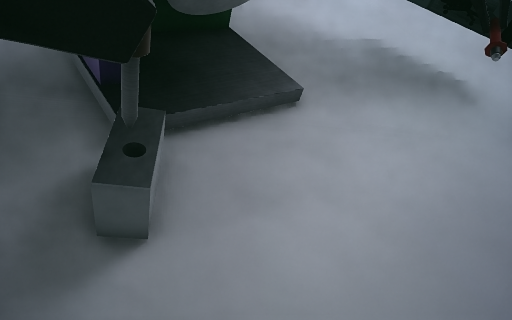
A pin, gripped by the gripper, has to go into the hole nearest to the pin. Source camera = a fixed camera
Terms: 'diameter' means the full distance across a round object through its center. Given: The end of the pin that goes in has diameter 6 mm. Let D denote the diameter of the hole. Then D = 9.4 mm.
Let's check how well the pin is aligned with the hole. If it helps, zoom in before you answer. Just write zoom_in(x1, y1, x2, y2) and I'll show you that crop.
zoom_in(80, 60, 220, 200)
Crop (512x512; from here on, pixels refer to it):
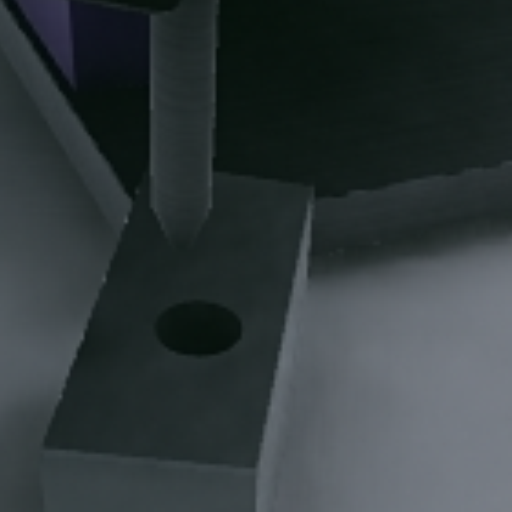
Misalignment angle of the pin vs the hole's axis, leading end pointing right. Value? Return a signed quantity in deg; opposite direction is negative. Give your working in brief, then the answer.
Leading end at (181, 247)
30 mm back along its center line: (184, 4)
If it were straight, that would be at (179, 2)
The difference has a component of 5.3 px right
At about 11.21 px/mm, that's 5.3 / 11.21 = 0.5 mm
Its top leans asin(0.5 / 30) = 1° that way, so its leading end points left
=> -1
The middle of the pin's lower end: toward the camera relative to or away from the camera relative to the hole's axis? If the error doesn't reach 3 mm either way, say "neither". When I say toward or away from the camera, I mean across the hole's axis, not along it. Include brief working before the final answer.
Leading end at (181, 247), hole at (198, 328)
Gap along the axis ≈ 7.8 mm
Pushed straight in, it lands at (181, 300)
Its miss has a component of 27.8 px away from the camera
Scale that way ≈ 5.78 px/mm
Offset = 27.8 / 5.78 = 4.8 mm
=> Away
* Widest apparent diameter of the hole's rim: 88 px
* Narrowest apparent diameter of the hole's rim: 55 px
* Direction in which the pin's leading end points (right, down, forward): [-0.26, 0.71, 0.65]
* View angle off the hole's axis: 48°
